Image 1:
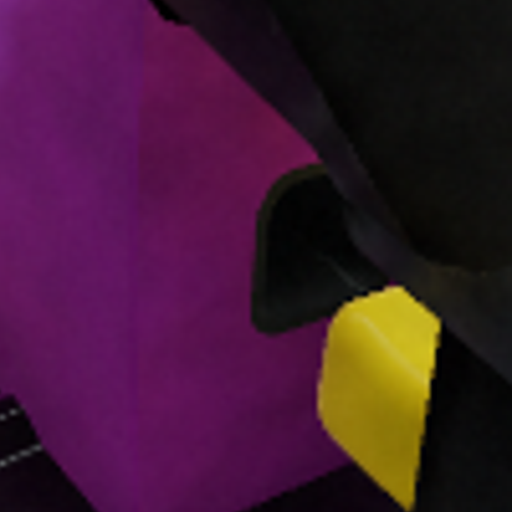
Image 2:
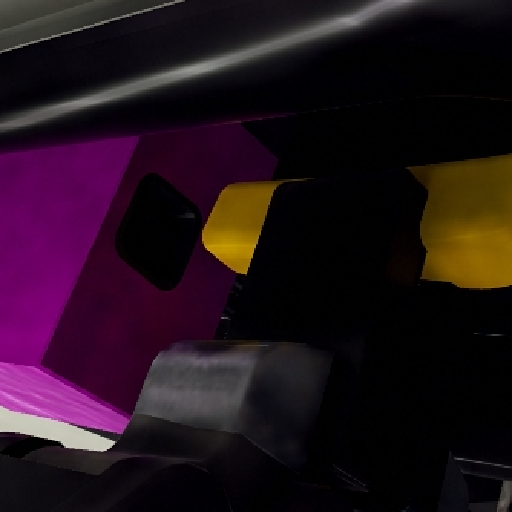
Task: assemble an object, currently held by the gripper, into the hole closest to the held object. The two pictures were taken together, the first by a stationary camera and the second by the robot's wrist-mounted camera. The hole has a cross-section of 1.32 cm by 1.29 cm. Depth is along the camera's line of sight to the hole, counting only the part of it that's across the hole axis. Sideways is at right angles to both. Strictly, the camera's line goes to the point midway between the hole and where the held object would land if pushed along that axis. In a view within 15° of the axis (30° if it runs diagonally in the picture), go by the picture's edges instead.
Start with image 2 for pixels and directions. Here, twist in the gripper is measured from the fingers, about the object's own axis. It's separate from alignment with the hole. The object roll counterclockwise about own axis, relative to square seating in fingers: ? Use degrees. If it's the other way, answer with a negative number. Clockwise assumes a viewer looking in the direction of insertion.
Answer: -1.7
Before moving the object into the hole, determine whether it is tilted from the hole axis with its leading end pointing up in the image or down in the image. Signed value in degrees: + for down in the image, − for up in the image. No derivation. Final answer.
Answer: +0.4
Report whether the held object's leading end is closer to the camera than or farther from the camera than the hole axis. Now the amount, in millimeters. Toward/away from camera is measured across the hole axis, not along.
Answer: 4.2 mm farther
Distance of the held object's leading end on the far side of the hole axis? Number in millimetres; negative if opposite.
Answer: +4.2
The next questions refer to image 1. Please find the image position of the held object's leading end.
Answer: (362, 336)
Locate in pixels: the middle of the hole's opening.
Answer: (329, 240)
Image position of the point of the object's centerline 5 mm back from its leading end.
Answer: (401, 370)
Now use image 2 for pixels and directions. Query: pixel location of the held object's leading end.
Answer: (224, 230)
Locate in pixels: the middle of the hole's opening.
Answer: (160, 232)
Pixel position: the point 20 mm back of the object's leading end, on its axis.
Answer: (327, 227)
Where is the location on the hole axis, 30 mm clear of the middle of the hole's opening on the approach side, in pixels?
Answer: (309, 228)
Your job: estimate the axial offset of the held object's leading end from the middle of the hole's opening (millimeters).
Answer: 9.8
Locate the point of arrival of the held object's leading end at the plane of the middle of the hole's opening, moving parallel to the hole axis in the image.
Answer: (180, 232)
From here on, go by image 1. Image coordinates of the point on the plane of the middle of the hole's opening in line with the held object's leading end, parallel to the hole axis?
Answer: (291, 274)
